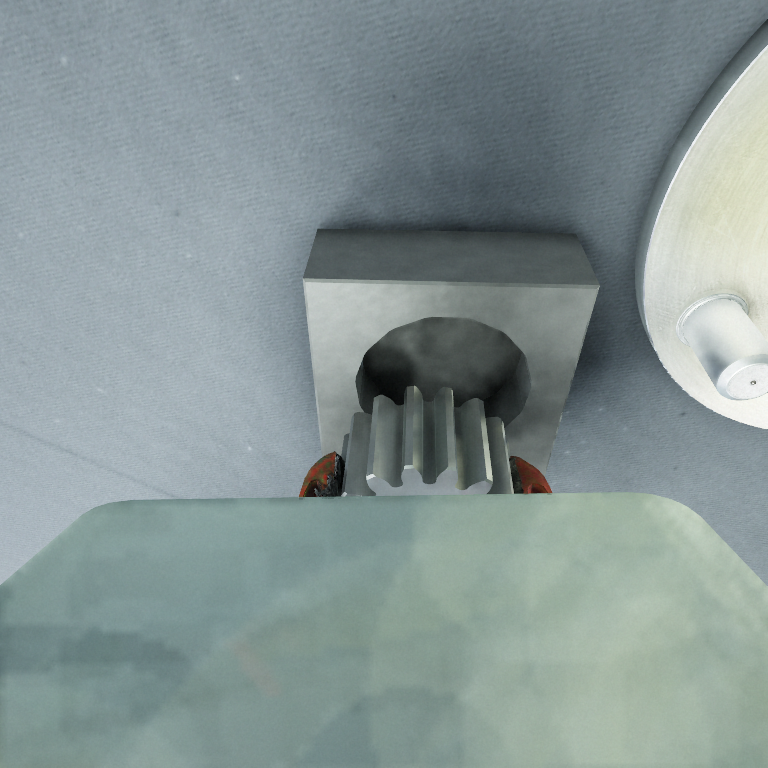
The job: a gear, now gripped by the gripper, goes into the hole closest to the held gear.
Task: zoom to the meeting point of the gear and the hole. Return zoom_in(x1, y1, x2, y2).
zoom_in(240, 260, 600, 620)
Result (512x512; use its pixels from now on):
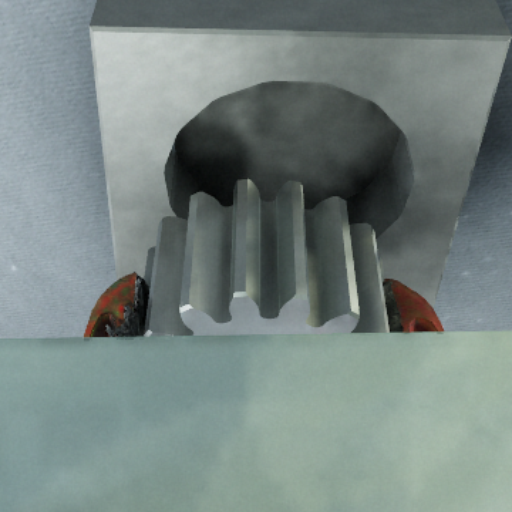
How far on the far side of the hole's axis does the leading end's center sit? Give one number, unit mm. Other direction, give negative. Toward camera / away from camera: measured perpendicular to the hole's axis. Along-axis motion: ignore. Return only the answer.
11.8
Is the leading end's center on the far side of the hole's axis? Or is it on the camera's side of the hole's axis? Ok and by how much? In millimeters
far side, 11.8 mm
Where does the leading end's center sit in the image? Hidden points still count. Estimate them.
(263, 262)
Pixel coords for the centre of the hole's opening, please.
(287, 183)
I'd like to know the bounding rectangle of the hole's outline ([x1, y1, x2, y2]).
[163, 81, 414, 267]
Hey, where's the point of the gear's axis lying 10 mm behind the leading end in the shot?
(263, 304)
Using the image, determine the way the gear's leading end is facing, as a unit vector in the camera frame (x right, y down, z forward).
[0.05, -0.66, 0.75]
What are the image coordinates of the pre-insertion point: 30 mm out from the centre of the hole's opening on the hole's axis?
(294, 313)
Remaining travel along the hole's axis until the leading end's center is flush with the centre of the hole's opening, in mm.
8.3 mm
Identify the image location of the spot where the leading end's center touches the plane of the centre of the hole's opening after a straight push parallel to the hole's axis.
(262, 230)
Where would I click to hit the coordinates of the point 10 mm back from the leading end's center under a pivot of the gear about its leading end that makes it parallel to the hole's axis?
(263, 304)
